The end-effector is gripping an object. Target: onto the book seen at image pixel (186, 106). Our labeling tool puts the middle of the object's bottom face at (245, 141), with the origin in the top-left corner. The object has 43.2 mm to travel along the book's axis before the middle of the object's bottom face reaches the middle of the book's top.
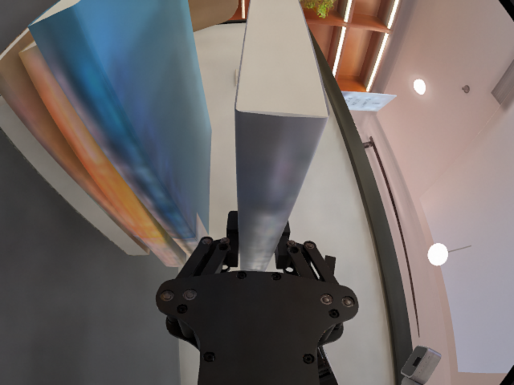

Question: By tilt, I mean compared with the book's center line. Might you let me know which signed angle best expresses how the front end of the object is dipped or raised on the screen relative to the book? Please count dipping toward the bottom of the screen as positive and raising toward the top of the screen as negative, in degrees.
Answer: -6.3°
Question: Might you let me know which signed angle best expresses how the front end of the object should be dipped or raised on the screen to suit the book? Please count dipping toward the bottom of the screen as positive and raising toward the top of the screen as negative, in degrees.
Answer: +6.3°
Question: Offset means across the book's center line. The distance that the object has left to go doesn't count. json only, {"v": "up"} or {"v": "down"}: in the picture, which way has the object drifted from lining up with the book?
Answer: {"v": "down"}
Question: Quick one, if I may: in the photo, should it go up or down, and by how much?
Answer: Up, 30 mm
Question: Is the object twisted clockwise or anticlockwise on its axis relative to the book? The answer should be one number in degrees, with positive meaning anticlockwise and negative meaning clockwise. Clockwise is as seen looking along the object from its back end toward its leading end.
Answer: 1.1
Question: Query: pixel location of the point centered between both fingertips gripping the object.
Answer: (257, 224)
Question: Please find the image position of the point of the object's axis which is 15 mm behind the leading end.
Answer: (265, 142)
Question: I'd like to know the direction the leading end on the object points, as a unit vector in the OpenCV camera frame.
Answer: [-1.00, -0.05, -0.03]
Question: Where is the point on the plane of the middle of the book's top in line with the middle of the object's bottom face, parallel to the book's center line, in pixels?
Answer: (189, 145)
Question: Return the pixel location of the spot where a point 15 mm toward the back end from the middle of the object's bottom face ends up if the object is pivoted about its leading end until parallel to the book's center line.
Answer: (265, 140)
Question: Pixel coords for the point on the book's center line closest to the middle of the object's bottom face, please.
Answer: (243, 101)
